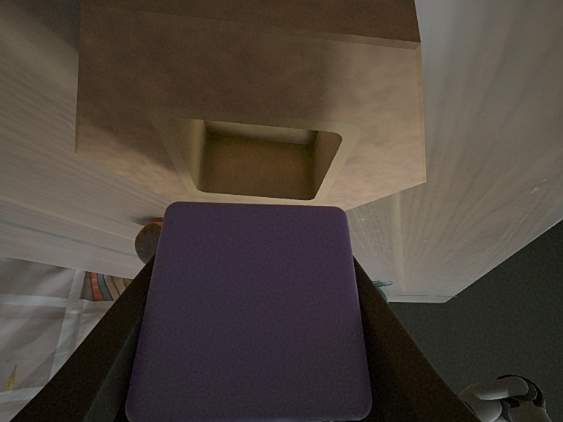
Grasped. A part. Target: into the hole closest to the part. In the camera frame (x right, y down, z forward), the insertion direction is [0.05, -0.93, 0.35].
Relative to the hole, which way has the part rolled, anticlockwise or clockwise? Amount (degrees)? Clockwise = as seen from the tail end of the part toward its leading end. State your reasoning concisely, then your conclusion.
Across its leading end, its midline runs from [184, 234] to [327, 237]
Matched to the hole, that would run from [184, 234] to [327, 237]
So it's rolled about 0°
Final answer: 0°
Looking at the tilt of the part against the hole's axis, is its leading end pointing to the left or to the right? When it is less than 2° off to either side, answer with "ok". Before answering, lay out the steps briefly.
Leading end at [257, 236]
30 mm back along its center line: [254, 352]
If it were straight, that would be at [247, 351]
The difference has a component of 5.9 px to the right
At about 4.11 px/mm, that's 5.9 / 4.11 = 1.4 mm
Its tail end leans asin(1.4 / 30) = 3° that way, so its leading end points to the left
Final answer: Left
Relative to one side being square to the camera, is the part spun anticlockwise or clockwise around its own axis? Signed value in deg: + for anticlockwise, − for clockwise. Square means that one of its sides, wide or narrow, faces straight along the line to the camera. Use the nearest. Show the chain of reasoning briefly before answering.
Across its leading end, its midline runs from [184, 234] to [327, 237]
Square to the camera, that would run from [184, 234] to [327, 237]
So it's rolled about 0°
Final answer: 0
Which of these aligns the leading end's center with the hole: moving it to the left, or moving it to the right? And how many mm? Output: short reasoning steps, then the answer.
Leading end at [257, 236], hole at [256, 168]
Gap along the axis ≈ 21.1 mm
Pushed straight in, it lands at [262, 170]
Its miss has a component of 6.9 px to the right
Scale that way ≈ 3.24 px/mm
Offset = 6.9 / 3.24 = 2.1 mm
Final answer: 2.1 mm left
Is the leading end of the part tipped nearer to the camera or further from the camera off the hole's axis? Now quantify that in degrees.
9° further
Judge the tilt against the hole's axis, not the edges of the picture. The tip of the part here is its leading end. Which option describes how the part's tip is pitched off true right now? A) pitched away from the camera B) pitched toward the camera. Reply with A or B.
A
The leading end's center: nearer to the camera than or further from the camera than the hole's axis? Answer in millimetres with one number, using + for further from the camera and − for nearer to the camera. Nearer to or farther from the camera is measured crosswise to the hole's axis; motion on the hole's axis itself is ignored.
1.0
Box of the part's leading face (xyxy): [166, 196, 346, 261]
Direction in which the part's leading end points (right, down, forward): [-0.01, -0.88, 0.48]
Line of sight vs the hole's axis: 62°
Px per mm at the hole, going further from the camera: 1.6
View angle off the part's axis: 66°
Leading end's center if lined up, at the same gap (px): [250, 234]
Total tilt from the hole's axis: 9°
